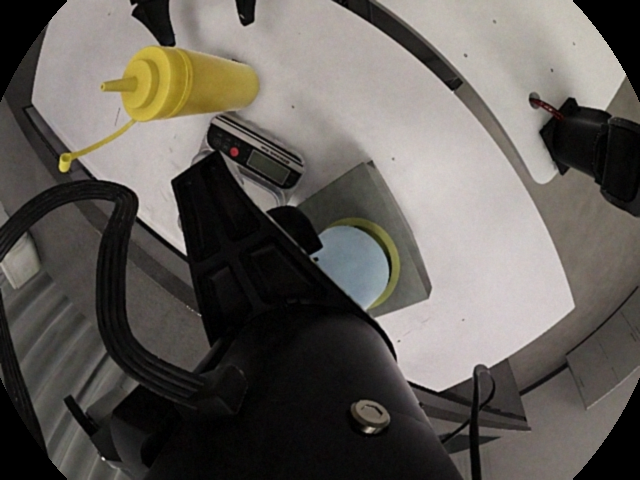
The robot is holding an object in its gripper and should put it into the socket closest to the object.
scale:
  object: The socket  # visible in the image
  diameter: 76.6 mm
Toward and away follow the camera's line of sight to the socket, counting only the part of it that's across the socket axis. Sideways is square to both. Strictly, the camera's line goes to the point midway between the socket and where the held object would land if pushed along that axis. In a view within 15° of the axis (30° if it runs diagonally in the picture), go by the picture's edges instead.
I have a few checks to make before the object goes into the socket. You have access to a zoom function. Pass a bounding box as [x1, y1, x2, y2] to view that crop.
[280, 190, 430, 340]
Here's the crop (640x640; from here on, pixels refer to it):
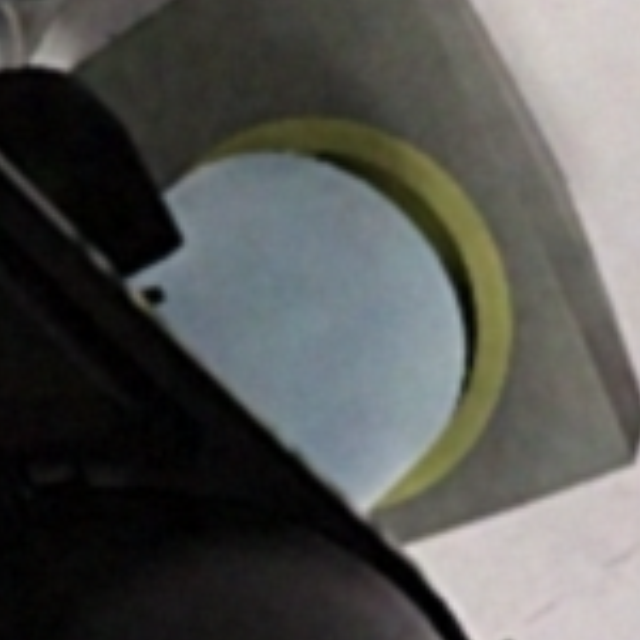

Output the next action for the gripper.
Tilt the object's rear end 11° toward the top of the picture and 9° nearer to the camera, pivoting on its leading end. Move the object 3.6 mm further from the camera. Then slide it straight in.
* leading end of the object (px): (288, 329)
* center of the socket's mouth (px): (309, 322)
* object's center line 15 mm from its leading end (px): (253, 361)
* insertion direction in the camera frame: [0.51, -0.08, 0.85]
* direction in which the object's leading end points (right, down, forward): [0.54, -0.32, 0.78]
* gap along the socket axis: 17.8 mm
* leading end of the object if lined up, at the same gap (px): (274, 337)
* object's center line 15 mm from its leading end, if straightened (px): (256, 343)
